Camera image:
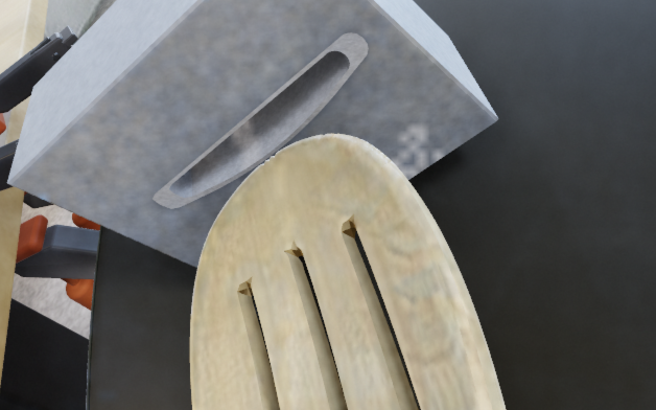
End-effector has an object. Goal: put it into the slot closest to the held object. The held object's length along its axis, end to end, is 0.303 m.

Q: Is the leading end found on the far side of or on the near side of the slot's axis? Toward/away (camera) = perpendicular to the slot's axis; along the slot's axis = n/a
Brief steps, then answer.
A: Leading end at (270, 160), slot at (261, 134)
Gap along the axis ≈ 12.9 mm
Pushed straight in, it lands at (263, 120)
Its miss has a component of 13.4 px to the near side
Scale that way ≈ 2.97 px/mm
Offset = 13.4 / 2.97 = 4.5 mm
=> Near side

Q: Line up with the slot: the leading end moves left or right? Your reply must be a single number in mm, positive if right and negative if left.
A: -1.0

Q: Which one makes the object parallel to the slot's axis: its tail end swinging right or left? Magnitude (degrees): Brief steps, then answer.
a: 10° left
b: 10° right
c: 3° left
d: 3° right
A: Leading end at (270, 160)
50 mm back along its center line: (327, 394)
If it were straight, that would be at (309, 392)
The difference has a component of 17.3 px right
At about 6.23 px/mm, that's 17.3 / 6.23 = 2.8 mm
Its tail end leans asin(2.8 / 50) = 3° that way, so its leading end points left
=> c
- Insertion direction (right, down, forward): [-0.13, -0.63, 0.77]
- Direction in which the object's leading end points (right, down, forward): [-0.19, -0.66, 0.73]
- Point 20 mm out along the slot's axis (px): (272, 199)
